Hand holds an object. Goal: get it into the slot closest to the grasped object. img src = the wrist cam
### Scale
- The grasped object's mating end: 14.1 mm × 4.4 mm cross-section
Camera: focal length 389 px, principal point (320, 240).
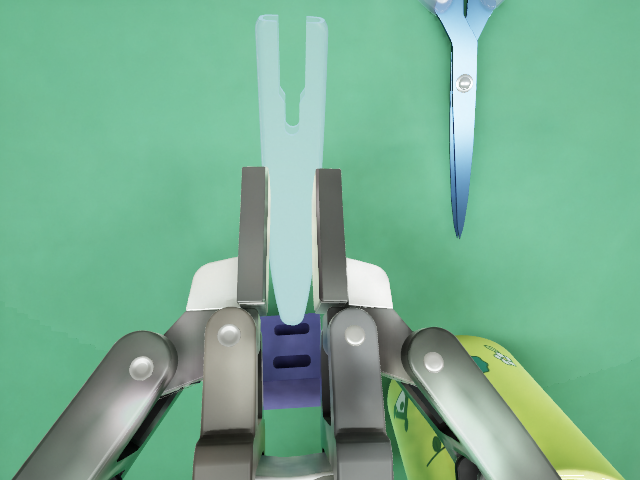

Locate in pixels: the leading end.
(292, 323)
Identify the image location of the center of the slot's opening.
(291, 329)
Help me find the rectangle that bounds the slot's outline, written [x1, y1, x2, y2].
[274, 323, 309, 335]
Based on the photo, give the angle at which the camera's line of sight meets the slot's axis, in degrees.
30°
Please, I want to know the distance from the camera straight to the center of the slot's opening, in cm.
16.6 cm
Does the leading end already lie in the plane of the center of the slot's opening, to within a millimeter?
yes
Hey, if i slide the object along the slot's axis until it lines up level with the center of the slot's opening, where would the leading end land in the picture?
(292, 324)
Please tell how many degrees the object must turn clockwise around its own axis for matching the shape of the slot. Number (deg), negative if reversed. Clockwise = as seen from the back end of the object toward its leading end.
-2
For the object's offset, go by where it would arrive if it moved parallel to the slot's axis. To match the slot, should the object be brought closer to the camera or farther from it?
Closer
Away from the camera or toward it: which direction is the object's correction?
Toward the camera.
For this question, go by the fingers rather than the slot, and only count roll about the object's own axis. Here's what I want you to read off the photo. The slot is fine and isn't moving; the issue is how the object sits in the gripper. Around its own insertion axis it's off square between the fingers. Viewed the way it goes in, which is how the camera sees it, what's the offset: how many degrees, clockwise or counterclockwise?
3 degrees clockwise
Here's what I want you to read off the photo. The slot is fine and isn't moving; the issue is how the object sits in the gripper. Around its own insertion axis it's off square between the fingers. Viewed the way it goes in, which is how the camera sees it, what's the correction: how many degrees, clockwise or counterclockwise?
3 degrees counterclockwise
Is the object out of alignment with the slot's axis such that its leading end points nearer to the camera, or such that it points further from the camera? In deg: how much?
nearer, 4°
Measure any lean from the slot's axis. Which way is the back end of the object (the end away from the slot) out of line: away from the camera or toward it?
Away from the camera
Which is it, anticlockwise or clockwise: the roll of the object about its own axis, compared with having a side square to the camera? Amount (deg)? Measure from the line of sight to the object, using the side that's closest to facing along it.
clockwise, 2°
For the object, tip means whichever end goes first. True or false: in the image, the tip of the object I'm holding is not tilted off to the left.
False
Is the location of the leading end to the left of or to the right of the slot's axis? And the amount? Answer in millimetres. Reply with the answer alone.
right, 0.5 mm
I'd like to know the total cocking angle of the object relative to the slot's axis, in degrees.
7°
